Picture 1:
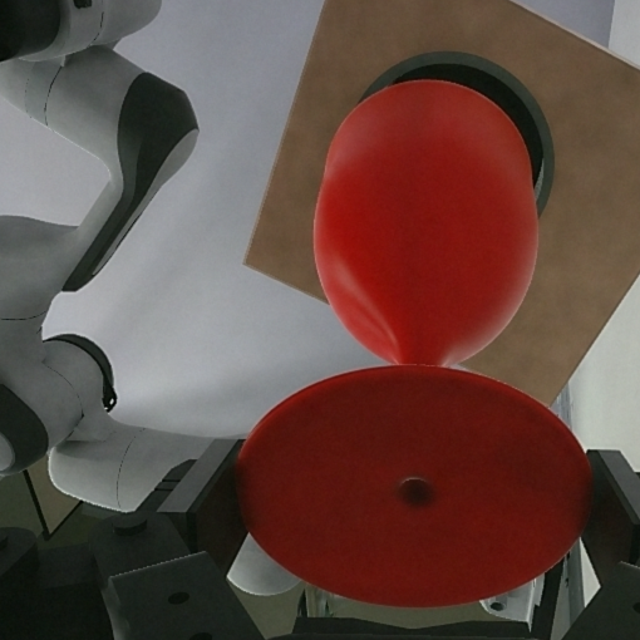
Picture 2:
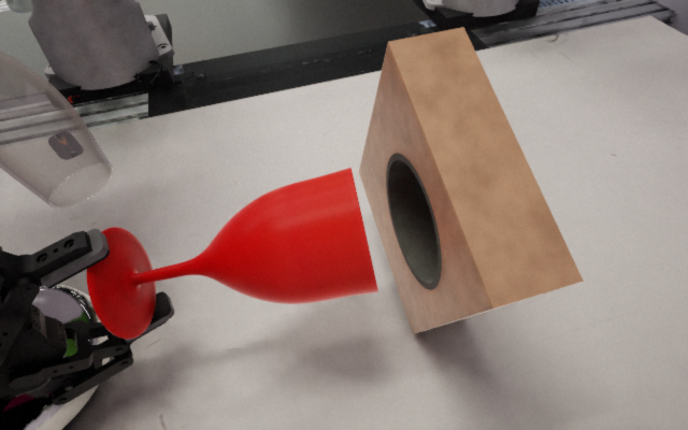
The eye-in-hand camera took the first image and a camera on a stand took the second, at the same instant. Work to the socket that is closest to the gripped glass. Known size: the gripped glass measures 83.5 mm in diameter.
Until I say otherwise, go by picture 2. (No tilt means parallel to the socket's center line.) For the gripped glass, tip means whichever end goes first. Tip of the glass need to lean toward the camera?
No
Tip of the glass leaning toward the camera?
Yes
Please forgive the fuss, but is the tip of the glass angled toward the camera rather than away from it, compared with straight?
Yes
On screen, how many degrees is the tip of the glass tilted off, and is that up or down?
2.2°, down
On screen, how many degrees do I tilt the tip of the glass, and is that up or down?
2.2°, up
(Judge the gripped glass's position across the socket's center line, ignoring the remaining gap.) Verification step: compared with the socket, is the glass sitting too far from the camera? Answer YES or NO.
NO
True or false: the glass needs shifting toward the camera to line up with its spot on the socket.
False
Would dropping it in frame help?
Yes
